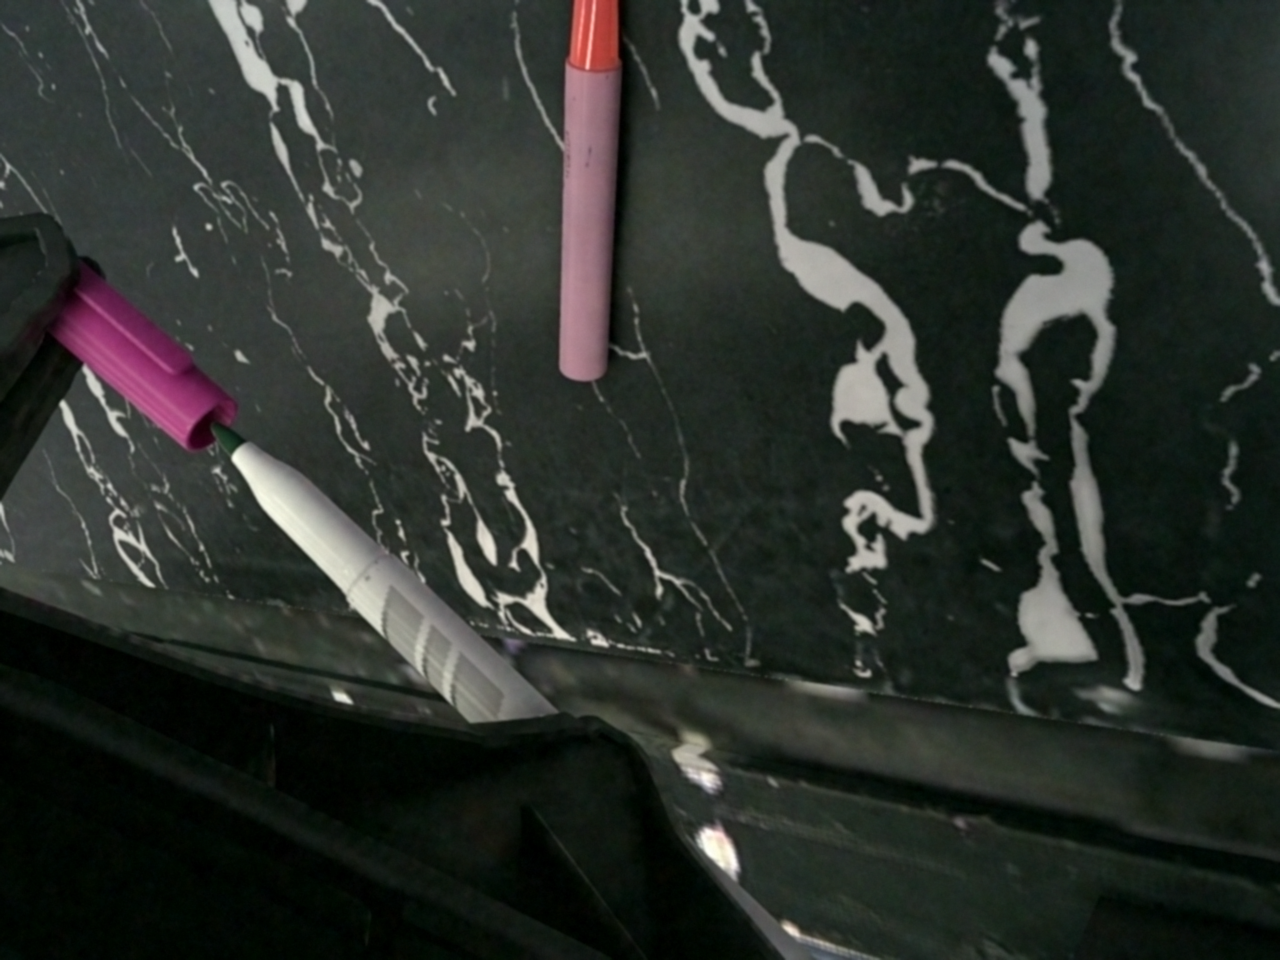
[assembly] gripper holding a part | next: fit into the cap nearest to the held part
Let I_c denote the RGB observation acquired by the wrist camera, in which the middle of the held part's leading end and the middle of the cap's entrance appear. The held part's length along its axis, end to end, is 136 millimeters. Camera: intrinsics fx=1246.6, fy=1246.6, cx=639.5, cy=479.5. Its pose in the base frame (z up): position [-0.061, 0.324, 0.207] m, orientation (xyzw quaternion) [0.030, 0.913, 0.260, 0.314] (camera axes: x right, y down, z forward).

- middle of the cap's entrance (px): (212, 425)
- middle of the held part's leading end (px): (212, 423)
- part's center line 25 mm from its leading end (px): (320, 528)
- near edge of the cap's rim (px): (202, 417)
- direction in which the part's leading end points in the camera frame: [-0.73, -0.66, 0.17]
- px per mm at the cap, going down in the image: 6.4
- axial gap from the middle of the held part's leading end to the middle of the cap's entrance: 0.2 mm
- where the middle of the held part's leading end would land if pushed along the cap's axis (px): (211, 422)
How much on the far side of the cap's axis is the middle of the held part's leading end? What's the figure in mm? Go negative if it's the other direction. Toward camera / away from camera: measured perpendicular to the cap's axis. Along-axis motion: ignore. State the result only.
-1.0
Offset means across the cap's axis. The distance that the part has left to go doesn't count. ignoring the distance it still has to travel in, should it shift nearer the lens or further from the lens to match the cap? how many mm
further from the lens, 1.0 mm
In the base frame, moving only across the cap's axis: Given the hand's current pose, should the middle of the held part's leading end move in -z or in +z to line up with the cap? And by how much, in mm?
0.2 mm -z
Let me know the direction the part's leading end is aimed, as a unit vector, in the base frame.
[0.76, -0.65, -0.04]
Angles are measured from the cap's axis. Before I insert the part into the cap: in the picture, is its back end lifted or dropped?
Dropped
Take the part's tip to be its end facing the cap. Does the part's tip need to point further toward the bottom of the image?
Yes
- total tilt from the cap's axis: 3°
